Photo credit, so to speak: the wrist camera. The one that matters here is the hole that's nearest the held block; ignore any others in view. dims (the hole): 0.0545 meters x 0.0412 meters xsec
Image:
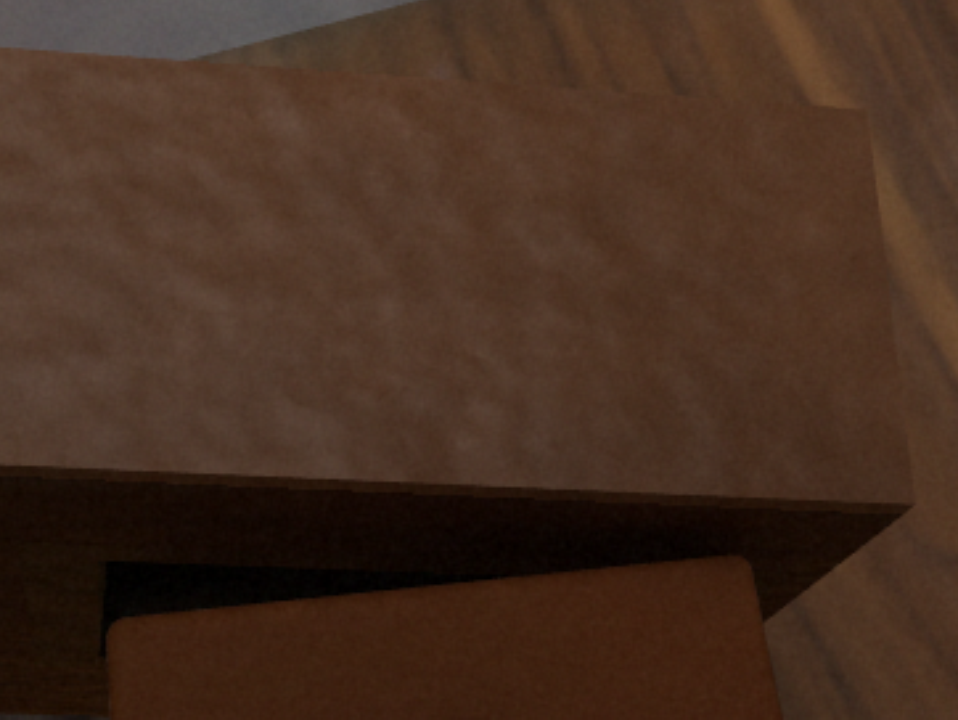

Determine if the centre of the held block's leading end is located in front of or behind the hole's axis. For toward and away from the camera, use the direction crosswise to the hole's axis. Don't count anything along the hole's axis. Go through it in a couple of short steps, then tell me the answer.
Leading end at (409, 640), hole at (378, 623)
Gap along the axis ≈ 5.3 mm
Pushed straight in, it lands at (409, 580)
Its miss has a component of 43.5 px toward the viewer
Scale that way ≈ 2.48 px/mm
Offset = 43.5 / 2.48 = 17.5 mm
Final answer: In front

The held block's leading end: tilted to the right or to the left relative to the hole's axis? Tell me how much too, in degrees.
Left, 8°

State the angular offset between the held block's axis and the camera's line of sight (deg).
78°

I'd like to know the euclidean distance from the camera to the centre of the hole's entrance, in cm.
20.2 cm

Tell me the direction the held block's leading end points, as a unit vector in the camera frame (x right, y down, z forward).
[-0.14, -0.85, 0.52]

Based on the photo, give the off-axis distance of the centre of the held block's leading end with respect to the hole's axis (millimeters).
17.8 mm
